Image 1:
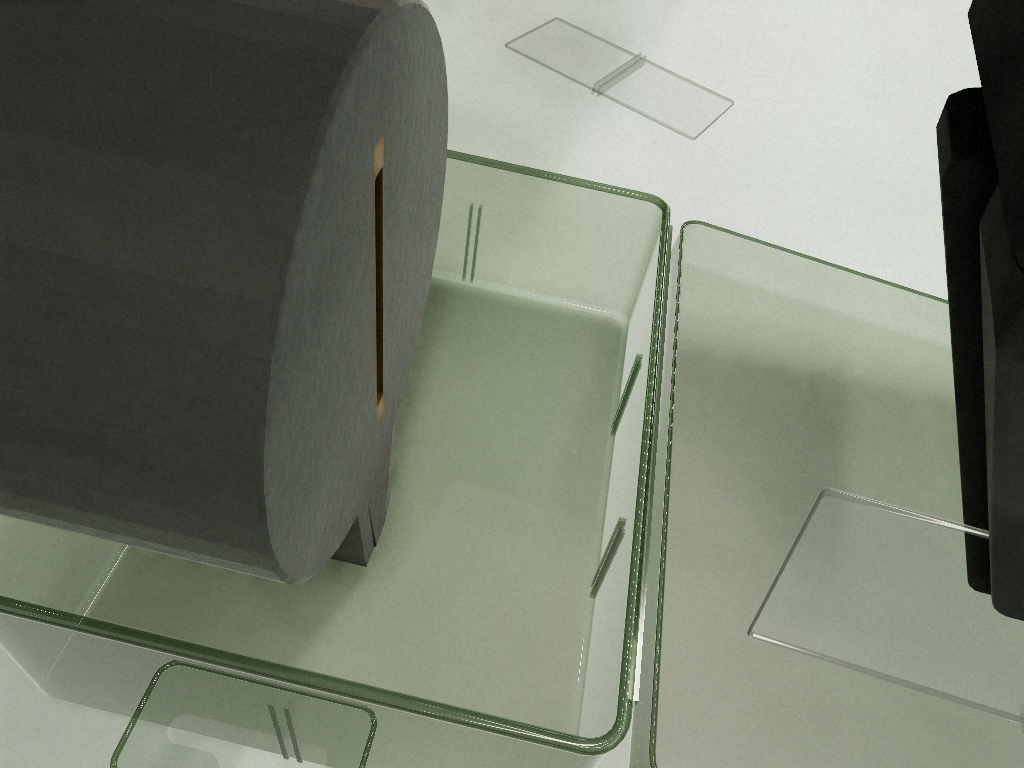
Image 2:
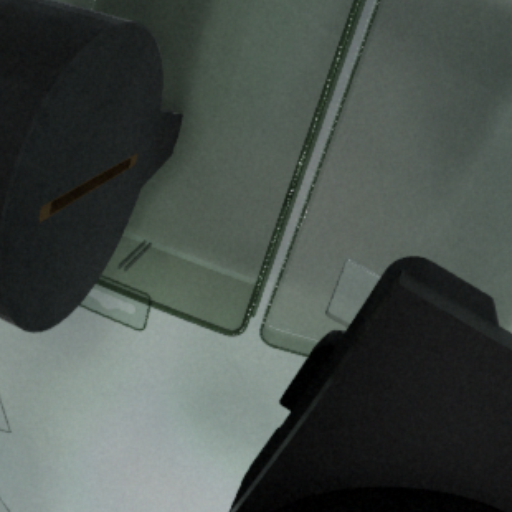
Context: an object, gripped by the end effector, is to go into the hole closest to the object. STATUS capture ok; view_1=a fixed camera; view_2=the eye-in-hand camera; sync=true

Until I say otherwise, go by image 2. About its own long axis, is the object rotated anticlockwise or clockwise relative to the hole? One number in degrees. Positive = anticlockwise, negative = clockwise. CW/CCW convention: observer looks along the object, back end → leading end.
-1
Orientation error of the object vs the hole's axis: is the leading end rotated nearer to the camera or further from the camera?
Further
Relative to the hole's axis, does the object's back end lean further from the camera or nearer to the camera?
Nearer
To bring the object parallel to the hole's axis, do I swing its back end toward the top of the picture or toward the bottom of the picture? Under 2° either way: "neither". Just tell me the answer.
Up
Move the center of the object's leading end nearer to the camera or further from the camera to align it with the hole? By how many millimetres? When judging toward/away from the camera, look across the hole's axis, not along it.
32.2 mm nearer
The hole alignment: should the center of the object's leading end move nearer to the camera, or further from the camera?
Nearer
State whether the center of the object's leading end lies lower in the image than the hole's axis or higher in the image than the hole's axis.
Lower
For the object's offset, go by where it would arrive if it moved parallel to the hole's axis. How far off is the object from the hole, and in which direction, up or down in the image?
3.3 mm down
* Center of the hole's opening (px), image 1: [379, 303]
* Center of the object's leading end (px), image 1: [779, 570]
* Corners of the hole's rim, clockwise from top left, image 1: [382, 166], [382, 394], [377, 408], [374, 180]
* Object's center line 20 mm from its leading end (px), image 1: [894, 604]
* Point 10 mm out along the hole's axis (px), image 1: [435, 316]
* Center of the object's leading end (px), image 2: [337, 282]
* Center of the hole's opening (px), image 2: [95, 182]
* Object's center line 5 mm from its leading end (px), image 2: [349, 289]
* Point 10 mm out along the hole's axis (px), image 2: [124, 193]
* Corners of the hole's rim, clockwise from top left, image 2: [51, 202], [131, 157], [129, 167], [49, 215]
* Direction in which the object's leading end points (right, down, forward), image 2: [-0.87, -0.49, 0.07]
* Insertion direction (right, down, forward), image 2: [-0.94, -0.34, 0.01]
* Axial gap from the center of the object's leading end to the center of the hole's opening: 80.5 mm
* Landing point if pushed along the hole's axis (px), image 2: [122, 203]
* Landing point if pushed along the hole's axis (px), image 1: [353, 471]
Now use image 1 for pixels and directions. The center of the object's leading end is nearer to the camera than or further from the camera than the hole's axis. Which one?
Further
